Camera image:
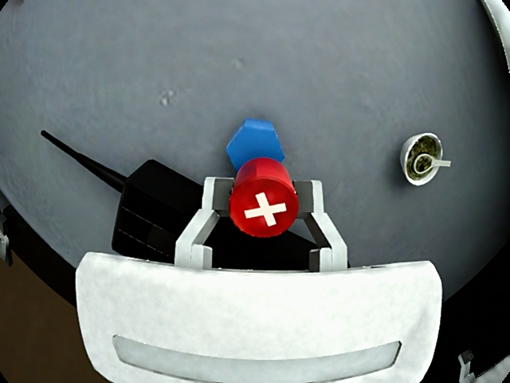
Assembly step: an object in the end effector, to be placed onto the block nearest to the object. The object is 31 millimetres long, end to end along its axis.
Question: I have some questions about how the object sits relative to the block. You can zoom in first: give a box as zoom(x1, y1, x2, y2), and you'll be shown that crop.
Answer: zoom(200, 90, 360, 250)
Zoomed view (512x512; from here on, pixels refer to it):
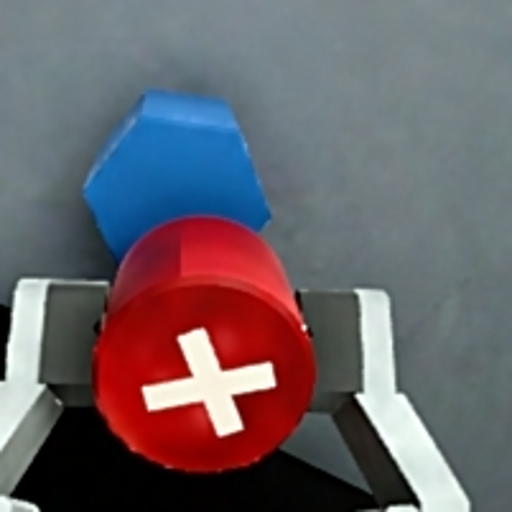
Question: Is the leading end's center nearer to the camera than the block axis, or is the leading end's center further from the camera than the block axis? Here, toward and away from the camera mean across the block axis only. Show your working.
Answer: Leading end at (200, 300), block at (178, 204)
Gap along the axis ≈ 2.9 mm
Pushed straight on, it lands at (200, 292)
Its miss has a component of 89.4 px further from the camera
Scale that way ≈ 5.32 px/mm
Offset = 89.4 / 5.32 = 16.8 mm
So: further
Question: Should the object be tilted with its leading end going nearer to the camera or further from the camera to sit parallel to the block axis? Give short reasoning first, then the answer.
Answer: Leading end at (200, 300)
30 mm back along its center line: (203, 382)
If it were straight, that would be at (209, 395)
The difference has a component of 13.5 px nearer to the camera
At about 6.09 px/mm, that's 13.5 / 6.09 = 2.2 mm
Its back end leans asin(2.2 / 30) = 4° that way, so its leading end points further from the camera
So: nearer
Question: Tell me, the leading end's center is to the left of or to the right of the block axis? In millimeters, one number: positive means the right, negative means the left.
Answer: 2.8
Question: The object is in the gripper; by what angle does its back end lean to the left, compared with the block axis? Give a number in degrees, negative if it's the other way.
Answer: 1
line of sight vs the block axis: 18 deg
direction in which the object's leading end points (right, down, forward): [0.02, -0.40, 0.91]
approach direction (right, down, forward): [-0.01, -0.47, 0.88]
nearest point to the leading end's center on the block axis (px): (178, 210)
